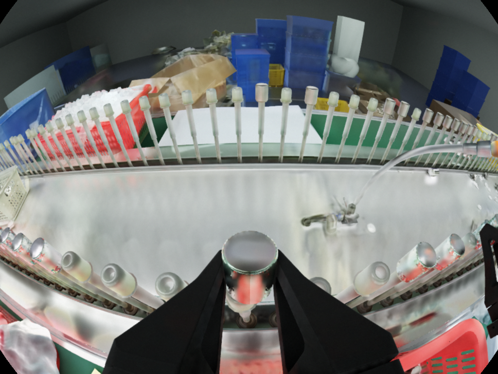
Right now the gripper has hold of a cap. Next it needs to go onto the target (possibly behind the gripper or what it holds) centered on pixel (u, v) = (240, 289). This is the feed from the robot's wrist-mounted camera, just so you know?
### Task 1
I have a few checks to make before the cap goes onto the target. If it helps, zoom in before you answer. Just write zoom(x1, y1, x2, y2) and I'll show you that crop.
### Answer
zoom(200, 230, 300, 330)
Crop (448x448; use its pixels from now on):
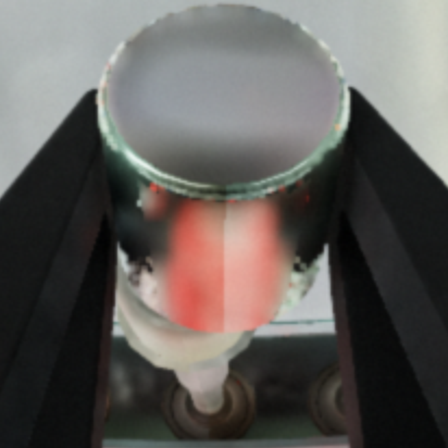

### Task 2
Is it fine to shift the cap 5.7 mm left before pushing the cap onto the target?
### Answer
Not yet. Tilt the cap's tail end 14 deg down in the image, pivoting on its leading end. Then make that move, and guide it straight on.
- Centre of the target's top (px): [181, 266]
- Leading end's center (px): [221, 243]
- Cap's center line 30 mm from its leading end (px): [223, 101]
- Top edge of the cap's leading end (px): [221, 161]
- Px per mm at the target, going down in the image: 6.6

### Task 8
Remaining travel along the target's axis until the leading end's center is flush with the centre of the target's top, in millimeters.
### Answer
Unclear when looking along the axis: about 6 to 21 mm. A look from the side would settle it.
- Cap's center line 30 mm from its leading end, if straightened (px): [221, 165]
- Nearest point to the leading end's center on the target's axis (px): [176, 239]
